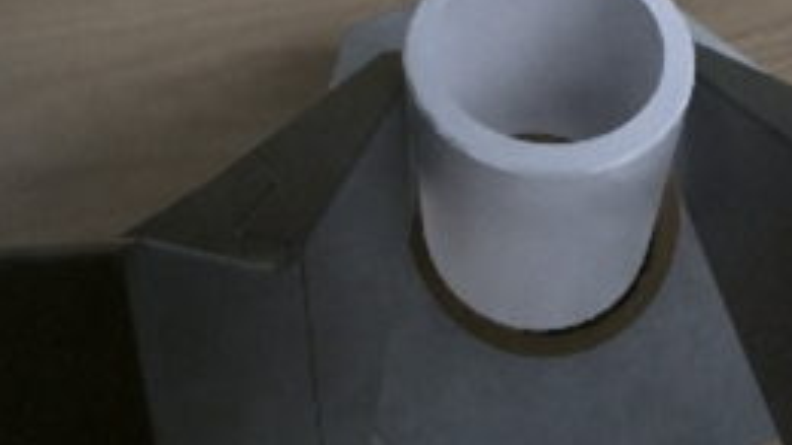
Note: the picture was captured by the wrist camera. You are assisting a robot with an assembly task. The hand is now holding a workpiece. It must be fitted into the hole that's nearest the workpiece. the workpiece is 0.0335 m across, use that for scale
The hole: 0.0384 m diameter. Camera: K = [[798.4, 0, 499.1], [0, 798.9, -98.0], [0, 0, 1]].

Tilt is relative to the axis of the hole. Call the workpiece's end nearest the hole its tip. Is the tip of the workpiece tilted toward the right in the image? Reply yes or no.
no
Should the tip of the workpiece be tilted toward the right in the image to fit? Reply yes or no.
yes
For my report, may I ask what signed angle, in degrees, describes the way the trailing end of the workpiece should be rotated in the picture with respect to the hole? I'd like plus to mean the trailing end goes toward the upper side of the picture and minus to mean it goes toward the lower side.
-20°
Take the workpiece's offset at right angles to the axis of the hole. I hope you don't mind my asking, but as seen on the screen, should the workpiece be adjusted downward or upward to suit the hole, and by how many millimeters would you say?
Upward, 3 mm
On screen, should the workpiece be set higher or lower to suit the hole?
higher
